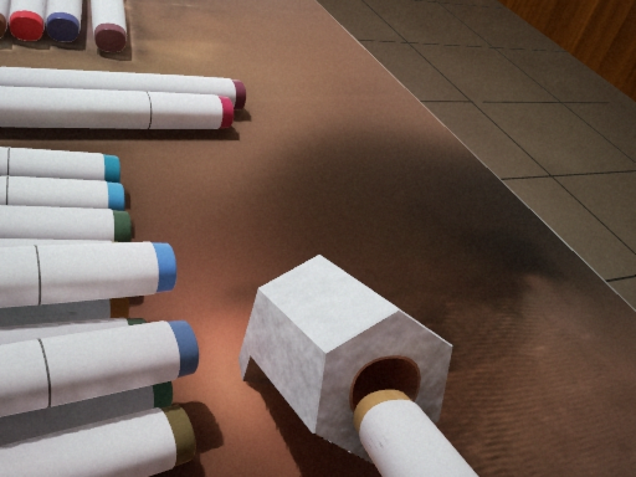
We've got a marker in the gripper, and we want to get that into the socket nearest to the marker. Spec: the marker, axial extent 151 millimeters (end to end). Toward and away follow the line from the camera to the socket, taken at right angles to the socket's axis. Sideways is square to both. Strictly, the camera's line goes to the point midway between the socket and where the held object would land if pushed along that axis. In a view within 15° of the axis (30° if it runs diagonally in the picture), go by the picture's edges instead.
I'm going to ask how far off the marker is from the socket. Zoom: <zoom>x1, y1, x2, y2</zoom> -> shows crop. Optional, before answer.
<zoom>280, 287, 470, 477</zoom>
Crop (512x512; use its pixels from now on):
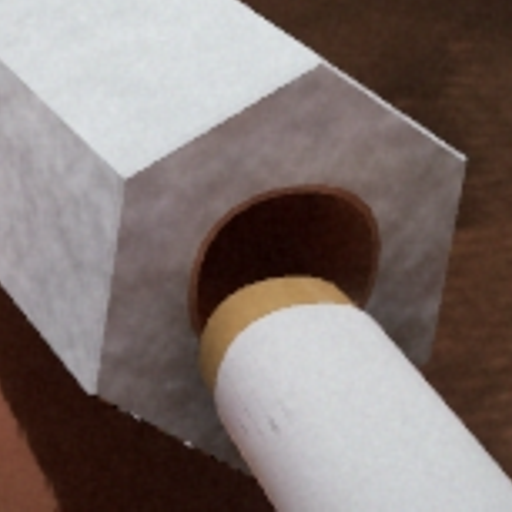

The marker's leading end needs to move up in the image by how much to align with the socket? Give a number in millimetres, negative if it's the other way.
4.6

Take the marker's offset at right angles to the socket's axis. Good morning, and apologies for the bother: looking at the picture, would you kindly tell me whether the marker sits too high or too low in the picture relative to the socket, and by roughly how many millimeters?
Too low, by 4.6 mm

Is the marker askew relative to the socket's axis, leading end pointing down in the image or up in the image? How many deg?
7 degrees up

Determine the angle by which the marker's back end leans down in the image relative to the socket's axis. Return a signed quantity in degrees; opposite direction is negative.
7
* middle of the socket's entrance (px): [286, 274]
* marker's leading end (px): [272, 334]
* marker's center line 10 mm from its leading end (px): [321, 402]
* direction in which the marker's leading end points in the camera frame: [-0.33, -0.35, 0.88]
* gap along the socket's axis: 1.9 mm
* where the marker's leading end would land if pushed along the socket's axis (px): [261, 324]
